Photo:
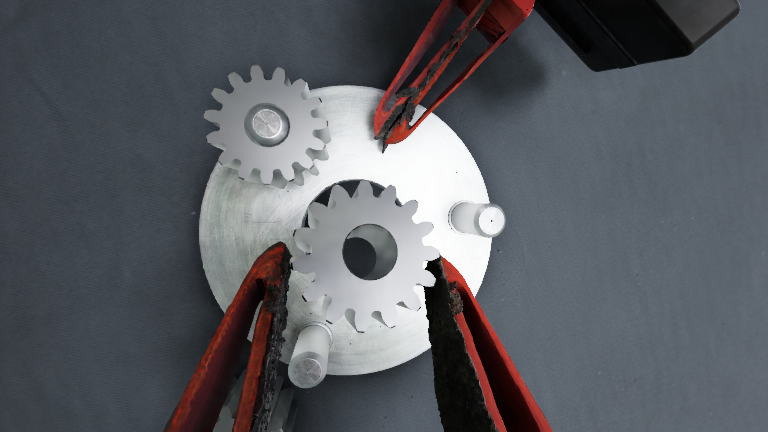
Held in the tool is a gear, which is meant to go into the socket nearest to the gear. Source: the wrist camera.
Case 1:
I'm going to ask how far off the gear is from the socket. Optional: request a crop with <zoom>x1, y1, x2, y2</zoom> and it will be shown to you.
<zoom>220, 140, 430, 350</zoom>
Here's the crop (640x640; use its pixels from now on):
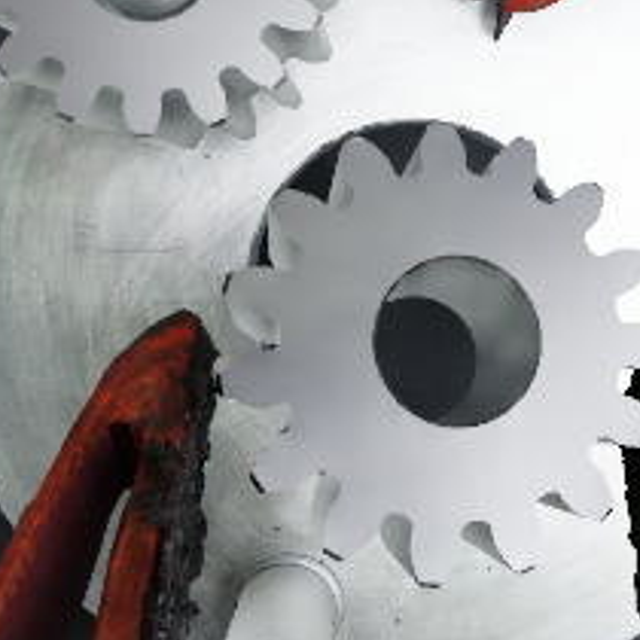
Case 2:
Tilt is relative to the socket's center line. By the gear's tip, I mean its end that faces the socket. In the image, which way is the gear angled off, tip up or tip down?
Tip down
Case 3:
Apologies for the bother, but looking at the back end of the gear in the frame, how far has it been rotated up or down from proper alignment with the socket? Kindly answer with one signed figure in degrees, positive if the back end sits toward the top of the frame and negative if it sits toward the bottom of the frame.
+15°
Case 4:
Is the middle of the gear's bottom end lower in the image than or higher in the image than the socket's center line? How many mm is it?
Lower, 5.7 mm
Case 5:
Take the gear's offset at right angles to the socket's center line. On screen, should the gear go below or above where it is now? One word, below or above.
above
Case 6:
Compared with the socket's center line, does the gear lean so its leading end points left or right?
Left
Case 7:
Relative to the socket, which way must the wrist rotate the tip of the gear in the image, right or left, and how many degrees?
Right, 7 degrees
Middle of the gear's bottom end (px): (415, 359)
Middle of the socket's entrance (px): (417, 285)
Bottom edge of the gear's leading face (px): (423, 545)
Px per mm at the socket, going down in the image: 6.4
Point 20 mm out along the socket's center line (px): (425, 301)
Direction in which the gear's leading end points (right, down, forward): [-0.26, 0.22, 0.94]
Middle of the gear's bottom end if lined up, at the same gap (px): (430, 311)
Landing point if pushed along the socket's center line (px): (406, 321)
